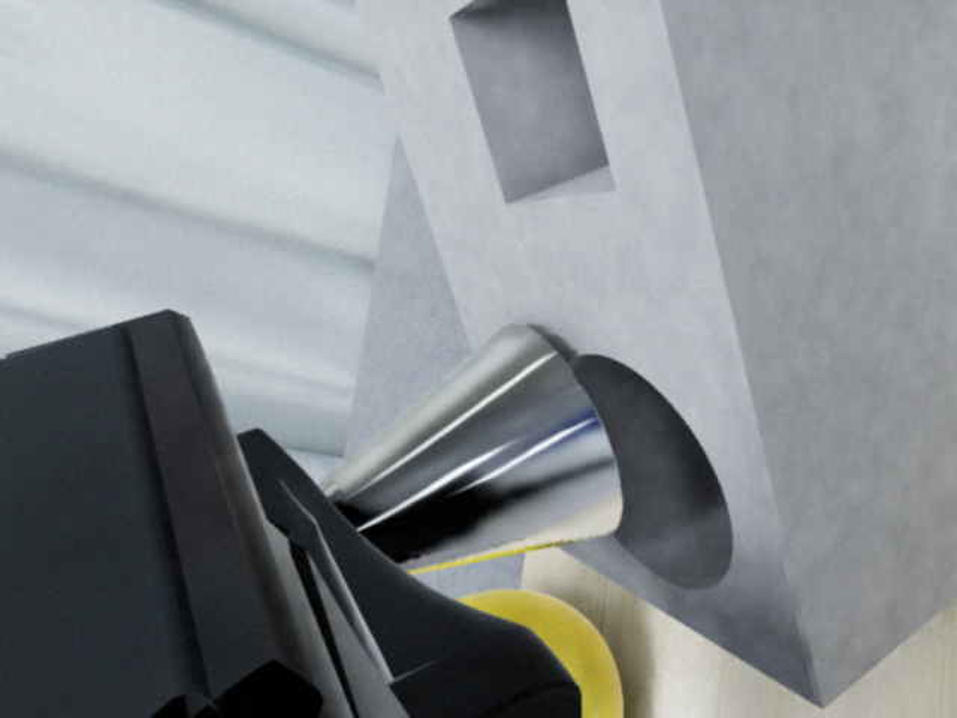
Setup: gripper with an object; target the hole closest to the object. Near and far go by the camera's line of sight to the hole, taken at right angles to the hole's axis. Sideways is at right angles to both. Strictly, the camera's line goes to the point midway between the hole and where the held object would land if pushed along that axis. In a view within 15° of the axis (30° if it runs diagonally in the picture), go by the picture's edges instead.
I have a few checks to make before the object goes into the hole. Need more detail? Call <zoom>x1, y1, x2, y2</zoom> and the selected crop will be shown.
<zoom>250, 168, 800, 718</zoom>
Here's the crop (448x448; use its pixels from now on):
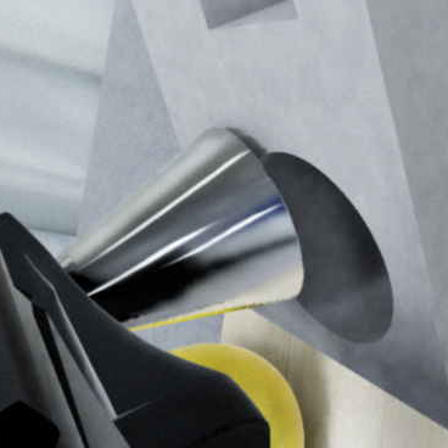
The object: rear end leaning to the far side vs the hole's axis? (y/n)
yes
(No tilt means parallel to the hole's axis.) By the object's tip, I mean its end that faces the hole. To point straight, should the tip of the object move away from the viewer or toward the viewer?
away
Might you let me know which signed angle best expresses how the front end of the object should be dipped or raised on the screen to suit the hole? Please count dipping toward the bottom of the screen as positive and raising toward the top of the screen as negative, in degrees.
-2°
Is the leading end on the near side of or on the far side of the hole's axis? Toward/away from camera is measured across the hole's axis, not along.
far side
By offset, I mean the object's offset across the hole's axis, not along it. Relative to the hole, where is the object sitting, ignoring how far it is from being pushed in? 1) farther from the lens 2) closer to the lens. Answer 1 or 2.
1
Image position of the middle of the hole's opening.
[312, 248]
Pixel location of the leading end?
[246, 213]
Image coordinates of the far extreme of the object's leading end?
[222, 231]
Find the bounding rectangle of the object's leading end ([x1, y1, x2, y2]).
[199, 126, 303, 299]
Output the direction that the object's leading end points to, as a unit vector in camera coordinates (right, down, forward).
[0.87, -0.38, 0.31]
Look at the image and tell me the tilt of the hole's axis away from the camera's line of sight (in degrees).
62°
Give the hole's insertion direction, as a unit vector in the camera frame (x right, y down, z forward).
[0.84, -0.39, 0.38]
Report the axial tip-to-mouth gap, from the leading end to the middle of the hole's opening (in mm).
3 mm
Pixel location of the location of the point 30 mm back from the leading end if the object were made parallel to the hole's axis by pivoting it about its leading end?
[128, 276]
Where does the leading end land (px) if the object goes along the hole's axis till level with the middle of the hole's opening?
[259, 207]
